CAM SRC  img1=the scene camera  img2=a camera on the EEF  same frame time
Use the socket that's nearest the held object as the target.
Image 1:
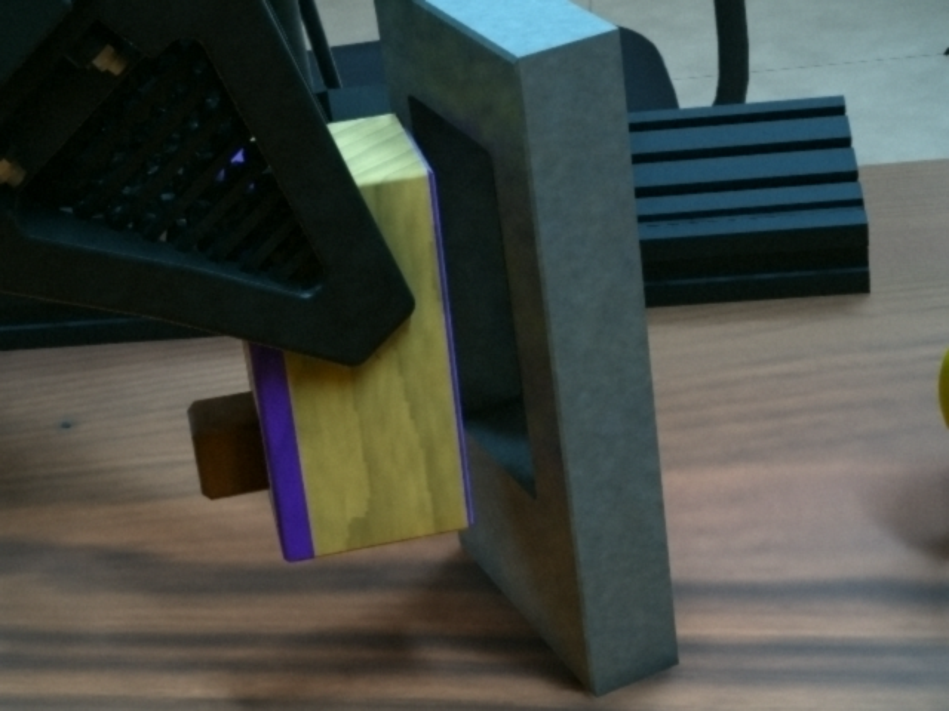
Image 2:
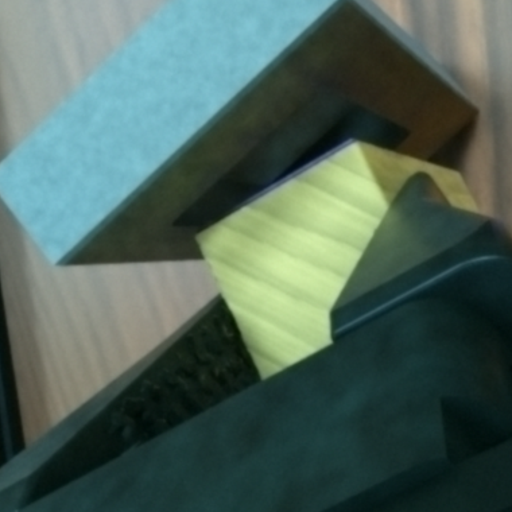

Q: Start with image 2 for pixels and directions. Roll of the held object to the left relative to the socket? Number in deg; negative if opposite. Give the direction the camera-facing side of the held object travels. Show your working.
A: Across its leading end, its midline runs from (275, 234) to (415, 154)
Matched to the socket, that would run from (273, 234) to (416, 155)
So it's rolled about 3° to the left
Answer: +3
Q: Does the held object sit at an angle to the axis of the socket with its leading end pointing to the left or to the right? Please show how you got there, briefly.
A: Leading end at (343, 195)
10 mm back along its center line: (367, 242)
If it were straight, that would be at (377, 235)
The difference has a component of 12.4 px to the left
At about 5.4 px/mm, that's 12.4 / 5.4 = 2.3 mm
Its back end leans asin(2.3 / 10) = 13° that way, so its leading end points to the right
Answer: right
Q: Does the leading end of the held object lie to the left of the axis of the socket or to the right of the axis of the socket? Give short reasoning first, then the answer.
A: Leading end at (343, 195), socket at (311, 171)
Gap along the axis ≈ 7.5 mm
Pushed straight in, it lands at (319, 165)
Its miss has a component of 10.0 px to the right
Scale that way ≈ 5.34 px/mm
Offset = 10.0 / 5.34 = 1.9 mm
Answer: right
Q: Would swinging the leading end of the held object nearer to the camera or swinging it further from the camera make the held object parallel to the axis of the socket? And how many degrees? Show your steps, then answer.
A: If it were straight, the held object would be seen about 77° from end-on
It's seen about 78° from end-on
Its back end leans 78 - 77 = 1° further from the camera, so its leading end points nearer to the camera
Answer: 1° further
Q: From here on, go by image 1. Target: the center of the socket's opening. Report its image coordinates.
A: (472, 299)
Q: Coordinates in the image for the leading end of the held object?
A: (437, 320)
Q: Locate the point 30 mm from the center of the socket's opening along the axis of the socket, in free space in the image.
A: (306, 354)
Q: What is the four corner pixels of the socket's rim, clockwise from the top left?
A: (406, 91), (491, 152), (537, 503), (457, 421)
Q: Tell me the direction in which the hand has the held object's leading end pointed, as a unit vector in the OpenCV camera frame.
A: [0.97, -0.17, 0.14]
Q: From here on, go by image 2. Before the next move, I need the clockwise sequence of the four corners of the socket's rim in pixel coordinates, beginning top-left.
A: (168, 225), (320, 85), (413, 132), (304, 230)
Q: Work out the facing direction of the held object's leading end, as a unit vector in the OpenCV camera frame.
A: [-0.45, -0.88, 0.15]
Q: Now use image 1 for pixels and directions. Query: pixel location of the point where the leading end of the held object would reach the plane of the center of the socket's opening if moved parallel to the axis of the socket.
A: (477, 306)
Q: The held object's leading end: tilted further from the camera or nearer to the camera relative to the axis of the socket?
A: nearer
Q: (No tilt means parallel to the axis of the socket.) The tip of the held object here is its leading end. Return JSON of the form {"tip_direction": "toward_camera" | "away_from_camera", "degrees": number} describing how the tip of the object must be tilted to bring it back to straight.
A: {"tip_direction": "away_from_camera", "degrees": 10}
